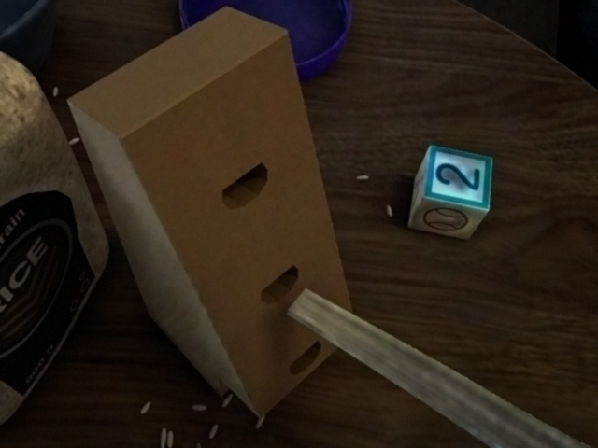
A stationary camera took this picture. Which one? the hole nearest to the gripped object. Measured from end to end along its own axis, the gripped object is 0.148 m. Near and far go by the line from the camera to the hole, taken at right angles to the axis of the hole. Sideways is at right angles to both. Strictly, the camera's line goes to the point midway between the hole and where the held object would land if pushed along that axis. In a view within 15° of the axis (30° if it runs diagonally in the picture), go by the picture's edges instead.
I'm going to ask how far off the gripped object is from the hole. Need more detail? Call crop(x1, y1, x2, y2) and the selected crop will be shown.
crop(230, 220, 430, 420)
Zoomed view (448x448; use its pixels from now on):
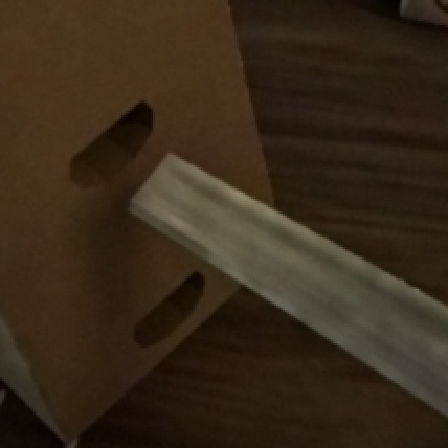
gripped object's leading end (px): [150, 182]
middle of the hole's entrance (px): [114, 150]
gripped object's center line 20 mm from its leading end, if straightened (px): [256, 265]
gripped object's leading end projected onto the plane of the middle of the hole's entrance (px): [112, 152]

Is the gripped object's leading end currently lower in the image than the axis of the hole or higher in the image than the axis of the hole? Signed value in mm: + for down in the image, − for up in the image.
0.5

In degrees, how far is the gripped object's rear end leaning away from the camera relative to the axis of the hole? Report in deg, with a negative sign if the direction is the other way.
14

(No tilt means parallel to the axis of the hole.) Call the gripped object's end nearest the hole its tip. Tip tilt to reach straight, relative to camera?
14° away from the camera.

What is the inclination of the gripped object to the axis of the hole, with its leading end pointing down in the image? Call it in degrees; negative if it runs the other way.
7

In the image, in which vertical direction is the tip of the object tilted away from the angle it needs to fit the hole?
Down
